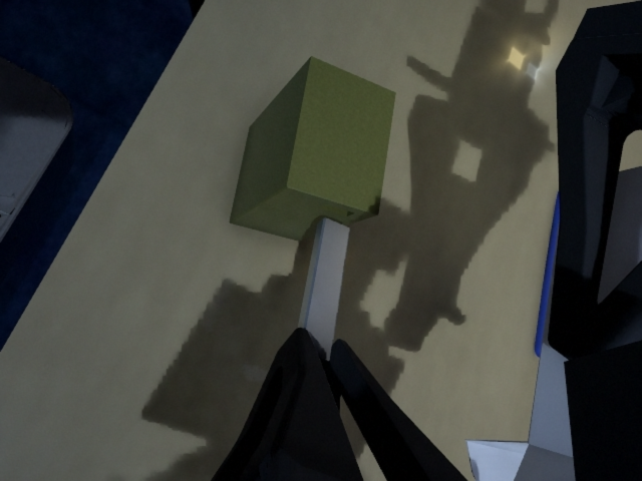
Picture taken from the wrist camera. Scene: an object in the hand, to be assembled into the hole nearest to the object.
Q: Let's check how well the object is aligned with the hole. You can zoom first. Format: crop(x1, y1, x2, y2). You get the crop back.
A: crop(260, 180, 430, 350)
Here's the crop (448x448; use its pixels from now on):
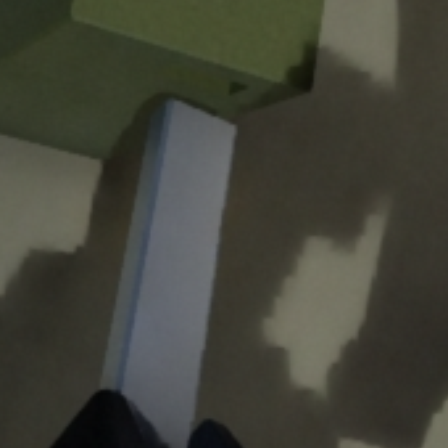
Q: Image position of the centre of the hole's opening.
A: (202, 80)
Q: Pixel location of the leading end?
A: (195, 121)
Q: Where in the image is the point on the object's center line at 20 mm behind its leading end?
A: (175, 240)
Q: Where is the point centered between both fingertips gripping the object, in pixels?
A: (136, 438)
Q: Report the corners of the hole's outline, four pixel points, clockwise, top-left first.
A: (153, 73), (175, 63), (252, 87), (228, 95)
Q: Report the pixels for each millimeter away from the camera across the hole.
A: 1.9
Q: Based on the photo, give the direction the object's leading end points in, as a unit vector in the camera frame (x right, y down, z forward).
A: [0.15, -0.84, 0.52]
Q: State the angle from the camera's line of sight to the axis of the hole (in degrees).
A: 74
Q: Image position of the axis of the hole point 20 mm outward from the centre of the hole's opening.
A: (181, 211)
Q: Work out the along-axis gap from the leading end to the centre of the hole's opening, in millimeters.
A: 6
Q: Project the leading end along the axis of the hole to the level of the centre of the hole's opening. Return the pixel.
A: (201, 79)
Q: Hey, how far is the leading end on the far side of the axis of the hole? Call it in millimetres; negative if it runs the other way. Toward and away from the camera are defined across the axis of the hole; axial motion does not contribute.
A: 0
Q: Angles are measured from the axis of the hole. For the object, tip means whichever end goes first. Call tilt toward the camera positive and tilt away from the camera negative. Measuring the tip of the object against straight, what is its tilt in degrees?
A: -19°
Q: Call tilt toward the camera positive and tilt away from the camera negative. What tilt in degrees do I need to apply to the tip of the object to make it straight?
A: +19°
